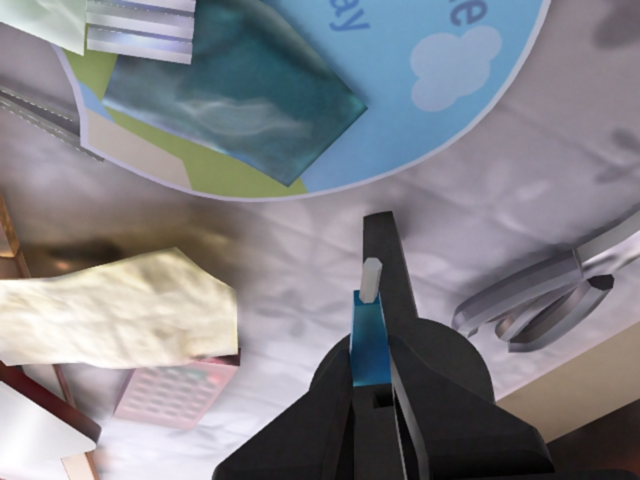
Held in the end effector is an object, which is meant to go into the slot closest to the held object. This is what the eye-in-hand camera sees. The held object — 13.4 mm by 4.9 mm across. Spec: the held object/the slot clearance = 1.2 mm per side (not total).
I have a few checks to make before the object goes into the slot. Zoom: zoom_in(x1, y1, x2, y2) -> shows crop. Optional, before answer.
zoom_in(230, 210, 500, 480)
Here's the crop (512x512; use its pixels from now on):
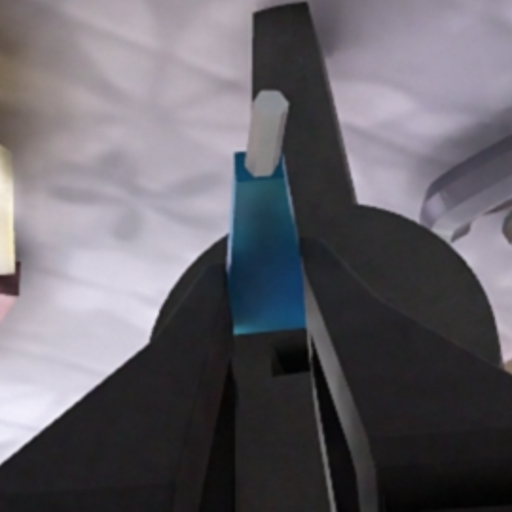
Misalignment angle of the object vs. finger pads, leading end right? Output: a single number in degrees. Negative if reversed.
-2
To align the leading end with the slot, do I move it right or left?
Right
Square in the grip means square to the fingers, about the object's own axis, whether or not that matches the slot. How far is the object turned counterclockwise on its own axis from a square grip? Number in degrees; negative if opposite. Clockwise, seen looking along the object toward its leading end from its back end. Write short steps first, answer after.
Across its leading end, its midline runs from (224, 321) to (311, 317)
Square in the fingers, that would run from (224, 321) to (311, 316)
So it's rolled about 1° clockwise
=> -1
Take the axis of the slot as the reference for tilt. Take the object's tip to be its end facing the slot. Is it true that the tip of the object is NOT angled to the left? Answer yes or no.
no
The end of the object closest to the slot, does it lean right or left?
It leans left.
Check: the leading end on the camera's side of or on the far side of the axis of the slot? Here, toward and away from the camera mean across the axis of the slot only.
Camera's side
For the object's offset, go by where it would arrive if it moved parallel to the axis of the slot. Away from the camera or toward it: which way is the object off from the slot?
toward
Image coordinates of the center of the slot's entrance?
(315, 351)
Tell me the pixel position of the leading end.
(268, 319)
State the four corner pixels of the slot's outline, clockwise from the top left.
(268, 339), (357, 325), (362, 363), (271, 377)
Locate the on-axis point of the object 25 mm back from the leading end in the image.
(264, 228)
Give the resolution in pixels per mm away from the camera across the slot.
5.2
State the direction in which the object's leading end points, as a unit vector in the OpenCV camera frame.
[0.08, 0.66, 0.74]
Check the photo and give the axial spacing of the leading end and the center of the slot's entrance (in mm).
27.1
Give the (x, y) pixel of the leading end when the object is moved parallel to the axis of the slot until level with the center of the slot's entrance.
(303, 397)
